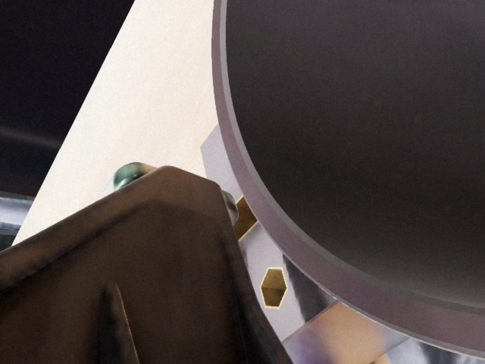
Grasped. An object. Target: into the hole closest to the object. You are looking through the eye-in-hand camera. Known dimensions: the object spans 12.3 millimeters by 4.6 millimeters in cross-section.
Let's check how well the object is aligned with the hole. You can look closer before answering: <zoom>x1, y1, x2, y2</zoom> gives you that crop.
<zoom>50, 70, 300, 320</zoom>
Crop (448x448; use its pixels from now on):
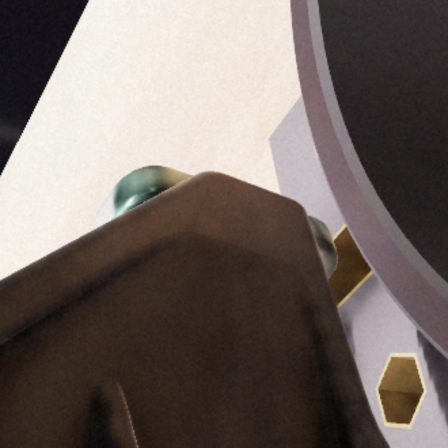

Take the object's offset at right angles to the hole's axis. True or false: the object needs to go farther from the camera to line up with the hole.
True

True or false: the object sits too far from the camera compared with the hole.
False

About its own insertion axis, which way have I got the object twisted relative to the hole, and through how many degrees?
Counterclockwise, through 9 degrees.

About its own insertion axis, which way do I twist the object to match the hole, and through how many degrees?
Clockwise, through 9 degrees.

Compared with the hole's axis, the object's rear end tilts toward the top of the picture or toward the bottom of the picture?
Up

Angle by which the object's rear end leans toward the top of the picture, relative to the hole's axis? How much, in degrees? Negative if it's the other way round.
6

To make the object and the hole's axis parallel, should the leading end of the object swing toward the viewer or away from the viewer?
Toward

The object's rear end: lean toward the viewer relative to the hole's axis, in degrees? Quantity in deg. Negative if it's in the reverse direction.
2
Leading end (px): [317, 275]
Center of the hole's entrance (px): [361, 245]
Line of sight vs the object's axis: 57 deg
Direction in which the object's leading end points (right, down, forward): [0.78, 0.28, 0.55]

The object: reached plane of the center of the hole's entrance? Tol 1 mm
No
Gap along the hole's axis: 6.9 mm
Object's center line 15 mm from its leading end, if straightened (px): [195, 254]
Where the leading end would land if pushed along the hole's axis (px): [368, 284]
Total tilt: 6 deg
